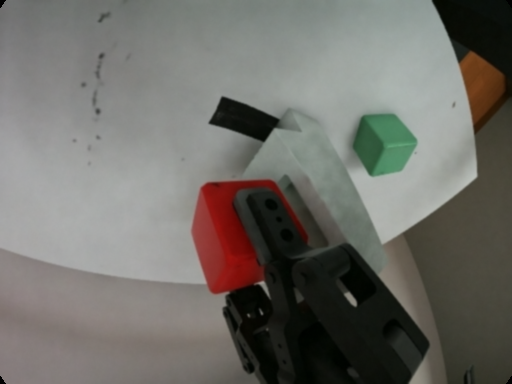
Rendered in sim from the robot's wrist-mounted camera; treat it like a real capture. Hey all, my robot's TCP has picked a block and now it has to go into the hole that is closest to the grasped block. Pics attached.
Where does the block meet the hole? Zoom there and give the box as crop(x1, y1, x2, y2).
crop(170, 140, 410, 380)
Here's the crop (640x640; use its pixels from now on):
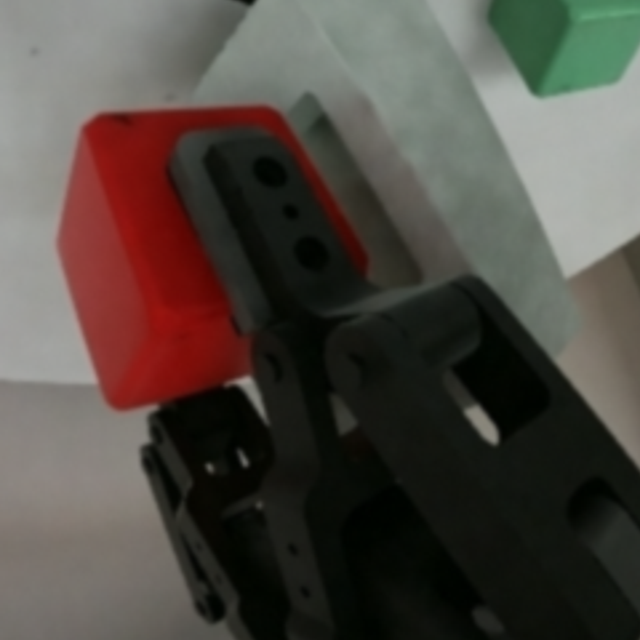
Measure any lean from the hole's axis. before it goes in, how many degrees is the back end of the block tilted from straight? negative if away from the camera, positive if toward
-7°
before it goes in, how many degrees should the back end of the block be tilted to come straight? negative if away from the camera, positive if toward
+7°
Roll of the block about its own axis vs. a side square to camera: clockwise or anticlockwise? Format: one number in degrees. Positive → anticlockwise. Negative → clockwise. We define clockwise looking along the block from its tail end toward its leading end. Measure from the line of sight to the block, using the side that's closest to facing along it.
28
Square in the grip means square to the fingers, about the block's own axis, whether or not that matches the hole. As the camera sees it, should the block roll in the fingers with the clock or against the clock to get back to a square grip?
with the clock
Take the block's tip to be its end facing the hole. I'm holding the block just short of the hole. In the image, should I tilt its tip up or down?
Up
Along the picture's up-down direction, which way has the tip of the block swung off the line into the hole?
Downward
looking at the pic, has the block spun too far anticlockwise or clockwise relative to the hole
anticlockwise
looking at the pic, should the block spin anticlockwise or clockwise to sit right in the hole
clockwise
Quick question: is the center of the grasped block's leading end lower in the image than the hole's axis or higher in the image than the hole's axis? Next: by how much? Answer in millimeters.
0.1 mm higher
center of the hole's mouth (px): (301, 235)
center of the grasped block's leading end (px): (282, 241)
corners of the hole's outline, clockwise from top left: (309, 86), (427, 281), (292, 361), (210, 201)
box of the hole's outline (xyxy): [210, 86, 427, 361]
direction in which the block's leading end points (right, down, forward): [0.86, -0.07, 0.51]
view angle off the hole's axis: 46 deg
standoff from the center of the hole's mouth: 7.0 mm
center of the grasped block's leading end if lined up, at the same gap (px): (281, 241)
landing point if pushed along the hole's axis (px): (302, 234)
